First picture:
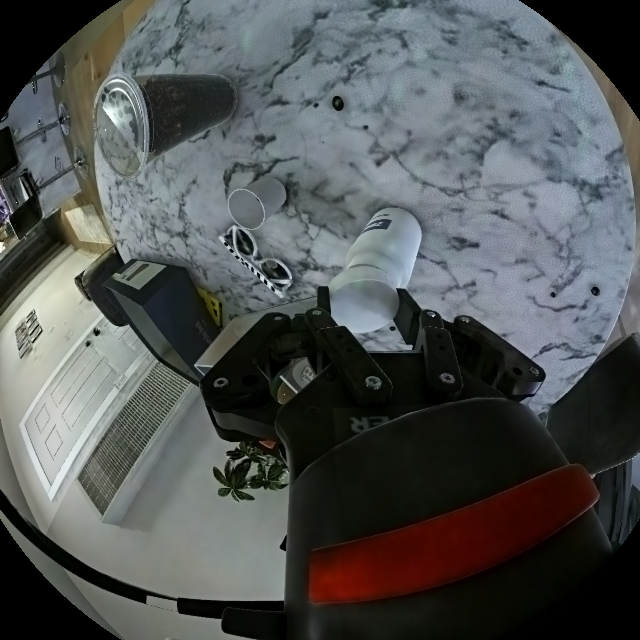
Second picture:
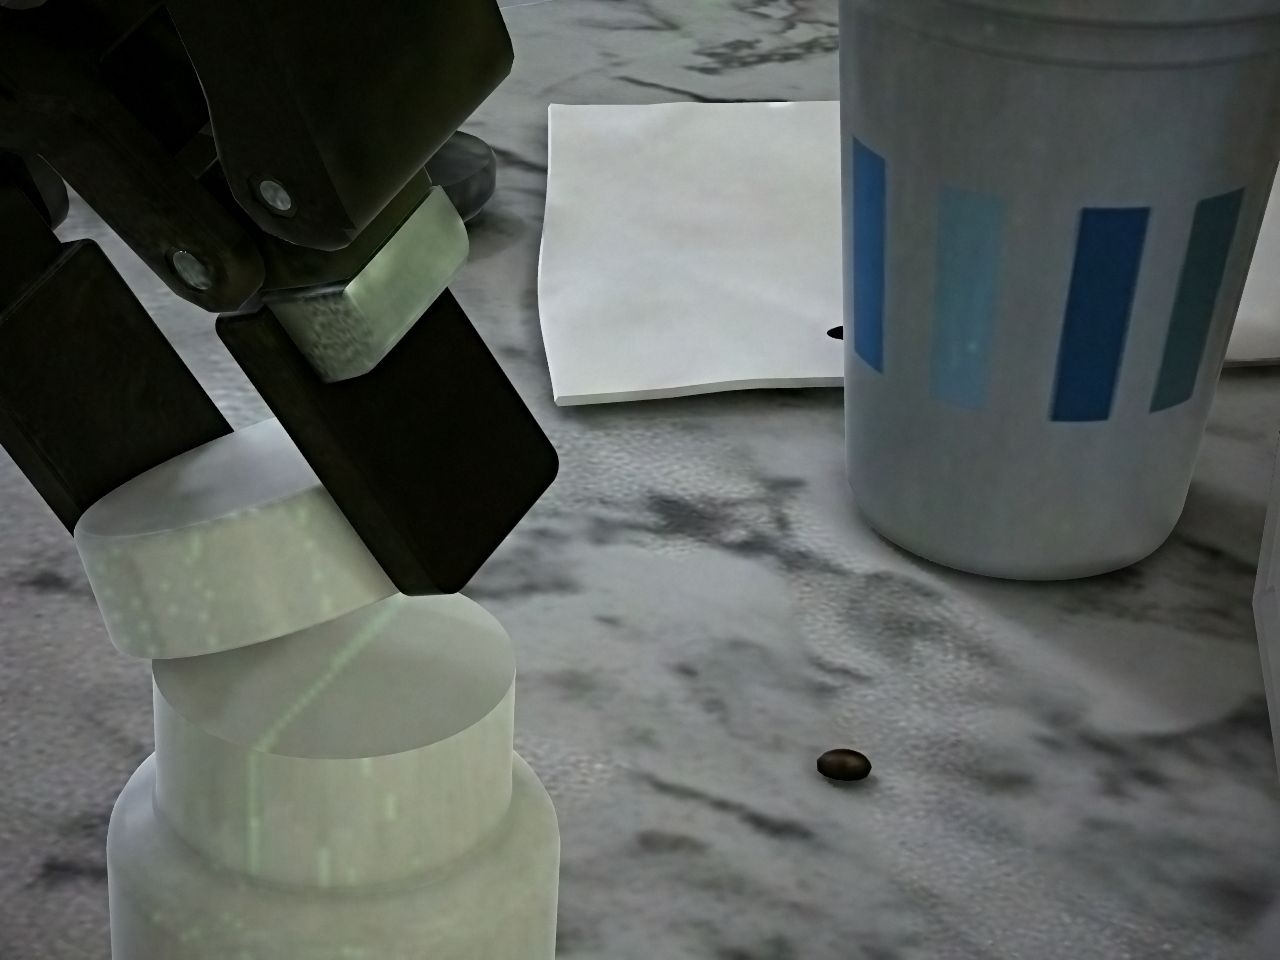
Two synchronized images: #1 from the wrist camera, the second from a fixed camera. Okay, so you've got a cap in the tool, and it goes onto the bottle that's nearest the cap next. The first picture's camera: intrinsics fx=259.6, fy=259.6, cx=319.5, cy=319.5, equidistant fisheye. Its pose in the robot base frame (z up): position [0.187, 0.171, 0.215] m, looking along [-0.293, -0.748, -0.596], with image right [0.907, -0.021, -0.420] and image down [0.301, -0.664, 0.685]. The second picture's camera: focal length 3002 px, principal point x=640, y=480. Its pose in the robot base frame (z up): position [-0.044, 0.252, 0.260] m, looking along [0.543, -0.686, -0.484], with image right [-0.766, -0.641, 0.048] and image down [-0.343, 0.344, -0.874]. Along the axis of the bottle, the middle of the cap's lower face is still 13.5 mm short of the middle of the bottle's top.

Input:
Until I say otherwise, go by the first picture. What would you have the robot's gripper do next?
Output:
Swing the cap's back end 24° to the left and 9° away from the viewer, pivoting on its leading end. Shift the cap 2.3 mm to the right and 3.4 mm away from the viewer. Then slide it straight on.
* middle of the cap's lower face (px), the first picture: x=361, y=295
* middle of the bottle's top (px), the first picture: x=368, y=287
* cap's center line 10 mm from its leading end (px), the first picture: x=363, y=305
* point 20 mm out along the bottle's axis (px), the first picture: x=359, y=306
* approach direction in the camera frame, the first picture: [0.42, -0.68, 0.60]
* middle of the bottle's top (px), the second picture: x=335, y=656
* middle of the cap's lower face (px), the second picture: x=318, y=570
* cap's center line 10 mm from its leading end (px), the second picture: x=288, y=485
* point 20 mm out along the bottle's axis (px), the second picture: x=335, y=501
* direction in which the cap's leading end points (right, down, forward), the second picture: [0.31, 0.92, 0.23]
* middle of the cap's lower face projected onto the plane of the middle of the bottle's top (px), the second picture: x=319, y=674
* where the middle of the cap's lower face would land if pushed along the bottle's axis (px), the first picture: x=367, y=283
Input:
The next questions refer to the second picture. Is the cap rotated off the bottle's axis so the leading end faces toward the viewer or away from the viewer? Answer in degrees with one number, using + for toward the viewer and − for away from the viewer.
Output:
17
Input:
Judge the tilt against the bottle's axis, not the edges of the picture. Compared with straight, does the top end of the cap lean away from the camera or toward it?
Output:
away
